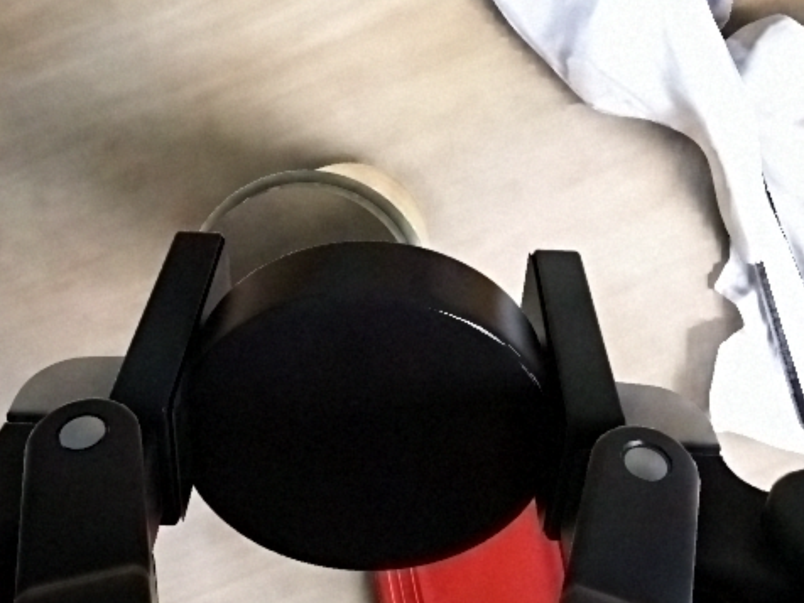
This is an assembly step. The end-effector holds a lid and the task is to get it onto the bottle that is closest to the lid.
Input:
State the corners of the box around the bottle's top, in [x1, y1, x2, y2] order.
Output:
[181, 188, 417, 425]
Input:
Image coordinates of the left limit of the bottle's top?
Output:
(180, 305)
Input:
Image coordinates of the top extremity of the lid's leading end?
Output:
(365, 238)
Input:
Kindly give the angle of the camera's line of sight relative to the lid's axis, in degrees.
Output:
43
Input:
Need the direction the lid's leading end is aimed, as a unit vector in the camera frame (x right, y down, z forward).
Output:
[0.00, -0.45, 0.89]
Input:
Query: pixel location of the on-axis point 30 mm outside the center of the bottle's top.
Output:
(269, 343)
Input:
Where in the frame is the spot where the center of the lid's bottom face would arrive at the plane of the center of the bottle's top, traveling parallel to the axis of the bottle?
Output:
(386, 322)
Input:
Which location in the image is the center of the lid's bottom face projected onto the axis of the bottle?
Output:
(254, 363)
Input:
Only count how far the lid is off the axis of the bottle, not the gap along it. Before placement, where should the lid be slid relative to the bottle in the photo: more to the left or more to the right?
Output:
It should be slid more to the left.
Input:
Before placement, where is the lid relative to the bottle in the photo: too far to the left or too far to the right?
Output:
It's too far to the right.
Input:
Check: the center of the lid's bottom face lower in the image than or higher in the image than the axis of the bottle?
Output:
Lower
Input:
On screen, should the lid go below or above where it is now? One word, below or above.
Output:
above
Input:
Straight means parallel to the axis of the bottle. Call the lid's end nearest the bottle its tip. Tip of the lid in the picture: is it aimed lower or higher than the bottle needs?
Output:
higher
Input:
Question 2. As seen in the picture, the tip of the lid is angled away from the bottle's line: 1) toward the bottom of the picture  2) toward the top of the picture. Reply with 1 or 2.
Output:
2
